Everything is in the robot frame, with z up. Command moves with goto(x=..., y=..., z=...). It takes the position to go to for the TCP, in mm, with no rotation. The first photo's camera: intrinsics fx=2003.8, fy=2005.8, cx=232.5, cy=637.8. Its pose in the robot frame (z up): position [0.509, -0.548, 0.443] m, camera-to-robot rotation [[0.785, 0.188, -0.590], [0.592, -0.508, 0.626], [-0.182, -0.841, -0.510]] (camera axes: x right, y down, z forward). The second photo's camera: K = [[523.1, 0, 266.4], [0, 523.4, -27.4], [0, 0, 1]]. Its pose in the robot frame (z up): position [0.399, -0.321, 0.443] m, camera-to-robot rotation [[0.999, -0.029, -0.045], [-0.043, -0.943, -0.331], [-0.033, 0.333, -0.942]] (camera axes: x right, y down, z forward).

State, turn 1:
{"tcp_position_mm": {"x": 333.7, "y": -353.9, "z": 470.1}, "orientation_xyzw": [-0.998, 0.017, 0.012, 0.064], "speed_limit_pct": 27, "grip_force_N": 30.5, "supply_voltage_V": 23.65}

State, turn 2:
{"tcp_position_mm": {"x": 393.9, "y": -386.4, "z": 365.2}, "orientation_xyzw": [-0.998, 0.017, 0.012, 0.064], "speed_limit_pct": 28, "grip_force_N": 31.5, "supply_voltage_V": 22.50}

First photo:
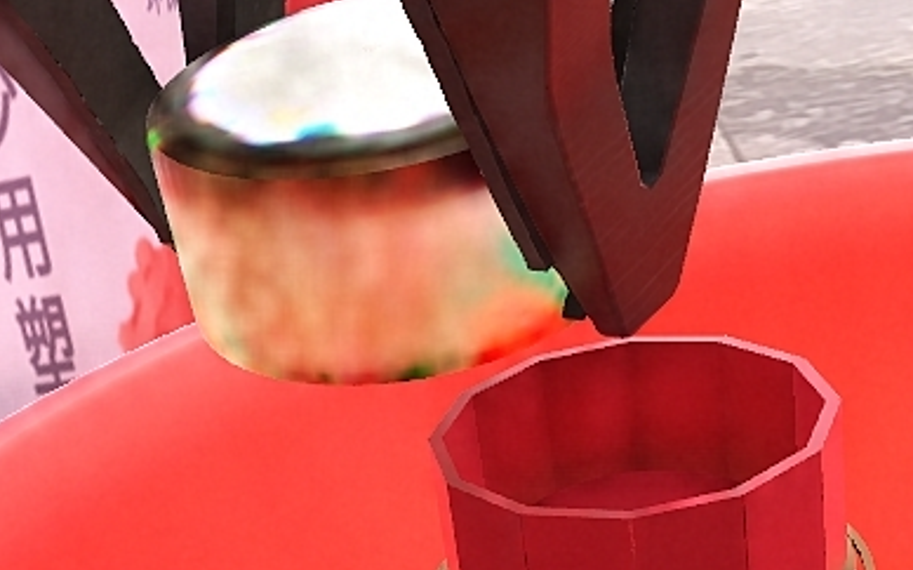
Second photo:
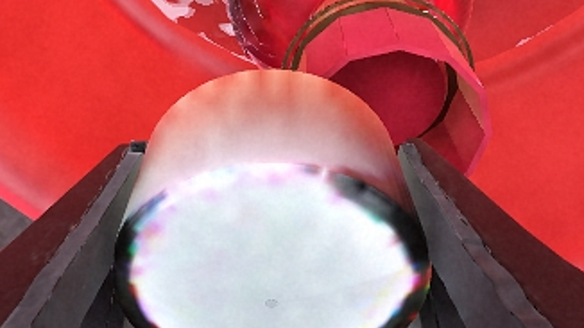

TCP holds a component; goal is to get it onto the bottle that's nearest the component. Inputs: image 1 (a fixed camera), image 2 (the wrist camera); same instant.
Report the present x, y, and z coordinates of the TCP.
{"x": 393.9, "y": -386.4, "z": 365.2}
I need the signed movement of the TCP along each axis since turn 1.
{"x": 60.2, "y": -32.5, "z": -104.9}
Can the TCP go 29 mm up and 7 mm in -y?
goto(x=393.9, y=-393.4, z=394.2)
